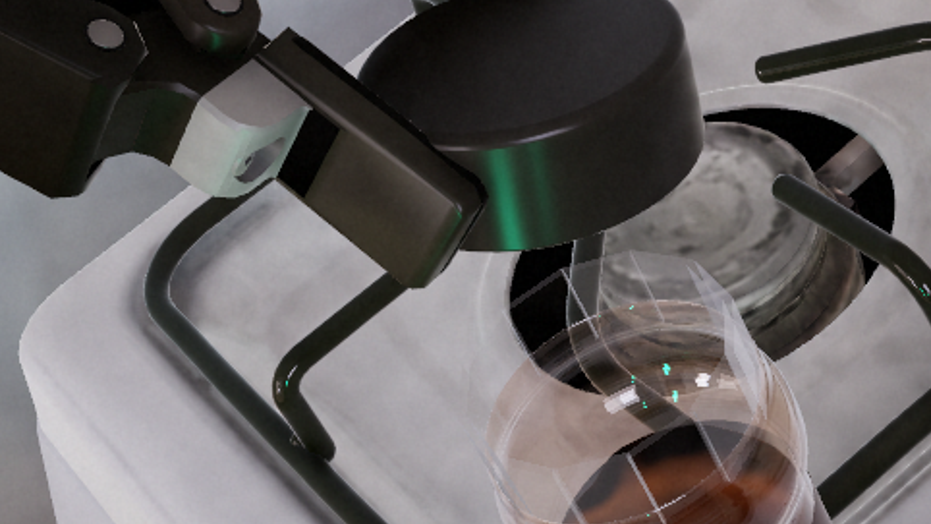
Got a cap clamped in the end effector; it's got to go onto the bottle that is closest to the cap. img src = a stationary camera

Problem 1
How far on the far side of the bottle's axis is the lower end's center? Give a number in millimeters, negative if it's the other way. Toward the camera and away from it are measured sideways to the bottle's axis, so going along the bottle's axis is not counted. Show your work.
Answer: Lower end at (541, 158), bottle at (592, 358)
Gap along the axis ≈ 17.9 mm
Pushed straight on, it lands at (583, 241)
Its miss has a component of 107.8 px to the far side
Scale that way ≈ 4.27 px/mm
Offset = 107.8 / 4.27 = 25.2 mm
So: 25.2

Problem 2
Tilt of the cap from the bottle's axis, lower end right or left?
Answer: Left

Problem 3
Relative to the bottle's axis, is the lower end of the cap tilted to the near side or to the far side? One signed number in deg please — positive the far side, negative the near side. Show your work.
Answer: If it were straight, the cap would be seen about 54° from end-on
It's seen about 60° from end-on
Its top leans 60 - 54 = 6° to the far side, so its lower end points to the near side
So: -6
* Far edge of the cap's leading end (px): (499, 89)
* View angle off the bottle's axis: 48 deg
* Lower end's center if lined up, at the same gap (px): (547, 274)
